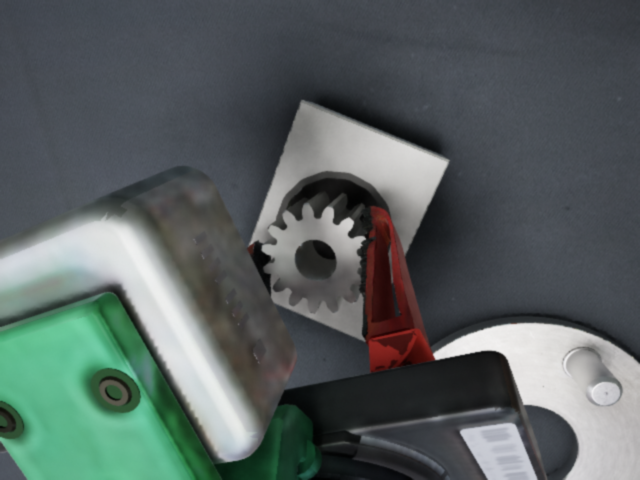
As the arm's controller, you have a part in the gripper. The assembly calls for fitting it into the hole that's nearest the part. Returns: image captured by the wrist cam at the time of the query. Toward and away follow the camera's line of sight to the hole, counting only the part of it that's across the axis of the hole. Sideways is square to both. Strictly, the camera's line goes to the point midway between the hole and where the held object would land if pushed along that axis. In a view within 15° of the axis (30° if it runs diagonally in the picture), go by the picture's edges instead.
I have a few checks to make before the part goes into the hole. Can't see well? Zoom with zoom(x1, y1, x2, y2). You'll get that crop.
zoom(240, 140, 450, 350)
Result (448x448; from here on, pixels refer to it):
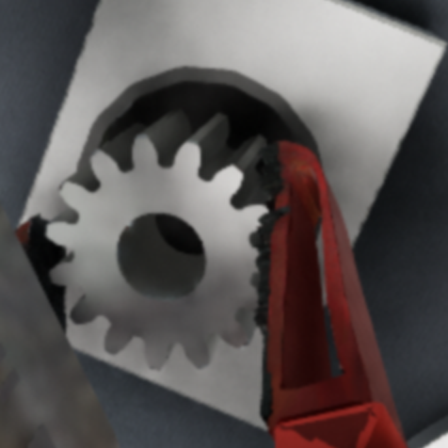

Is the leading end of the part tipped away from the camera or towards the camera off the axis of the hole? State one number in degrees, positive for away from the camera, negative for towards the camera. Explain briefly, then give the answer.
If it were straight, the part would be seen about 16° from end-on
It's seen about 20° from end-on
Its rear end leans 20 - 16 = 4° away from the camera, so its leading end points towards the camera
=> -4

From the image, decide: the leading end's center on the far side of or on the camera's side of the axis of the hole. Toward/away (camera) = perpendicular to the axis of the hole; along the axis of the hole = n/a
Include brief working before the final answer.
Leading end at (193, 217), hole at (199, 192)
Gap along the axis ≈ 4.7 mm
Pushed straight in, it lands at (196, 211)
Its miss has a component of 18.1 px away from the camera
Scale that way ≈ 4.87 px/mm
Offset = 18.1 / 4.87 = 3.7 mm
=> far side

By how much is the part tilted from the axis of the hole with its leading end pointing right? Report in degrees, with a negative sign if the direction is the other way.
5
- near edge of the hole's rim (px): (247, 91)
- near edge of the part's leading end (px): (239, 120)
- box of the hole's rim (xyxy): [90, 81, 312, 297]
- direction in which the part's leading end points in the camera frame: [0.24, -0.27, 0.93]
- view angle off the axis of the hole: 15°
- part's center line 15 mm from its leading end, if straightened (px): (183, 238)
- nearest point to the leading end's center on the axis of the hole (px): (196, 198)
